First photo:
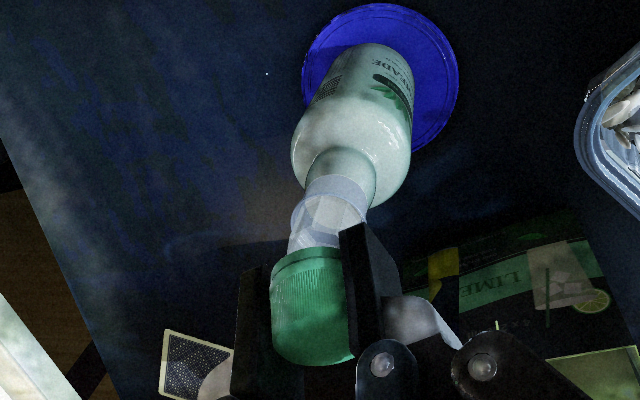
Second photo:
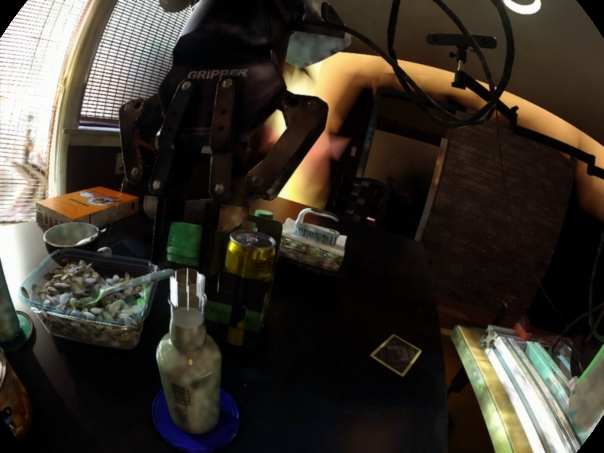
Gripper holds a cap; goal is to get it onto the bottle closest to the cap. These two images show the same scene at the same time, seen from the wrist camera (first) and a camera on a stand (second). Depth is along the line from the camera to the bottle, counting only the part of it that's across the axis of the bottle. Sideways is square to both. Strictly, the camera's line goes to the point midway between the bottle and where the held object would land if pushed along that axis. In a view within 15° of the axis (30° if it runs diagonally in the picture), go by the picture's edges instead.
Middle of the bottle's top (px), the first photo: (319,255)
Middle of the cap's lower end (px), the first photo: (316,274)
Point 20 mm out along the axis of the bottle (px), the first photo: (306,301)
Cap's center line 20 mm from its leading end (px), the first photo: (323,340)
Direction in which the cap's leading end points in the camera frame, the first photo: [-0.09, -0.71, 0.70]
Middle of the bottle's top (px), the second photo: (187,276)
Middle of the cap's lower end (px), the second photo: (187,262)
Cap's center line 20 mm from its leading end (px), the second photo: (192,226)
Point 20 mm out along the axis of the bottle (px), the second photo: (189,244)
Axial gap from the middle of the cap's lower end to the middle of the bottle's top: 9.1 mm
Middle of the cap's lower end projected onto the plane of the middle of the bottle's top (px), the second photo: (187,276)
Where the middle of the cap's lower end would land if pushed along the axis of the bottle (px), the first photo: (321,255)
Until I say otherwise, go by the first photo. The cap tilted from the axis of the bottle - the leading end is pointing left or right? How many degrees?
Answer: Left, 18°
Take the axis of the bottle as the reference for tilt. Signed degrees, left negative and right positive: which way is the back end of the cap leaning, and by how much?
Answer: +18°
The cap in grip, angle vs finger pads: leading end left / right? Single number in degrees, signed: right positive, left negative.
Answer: 0
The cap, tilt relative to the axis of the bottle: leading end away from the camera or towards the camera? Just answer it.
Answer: Towards
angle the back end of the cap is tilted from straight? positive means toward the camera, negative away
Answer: -11°
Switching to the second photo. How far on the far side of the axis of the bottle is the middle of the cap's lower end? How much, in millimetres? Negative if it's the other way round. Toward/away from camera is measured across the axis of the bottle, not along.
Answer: 0.5
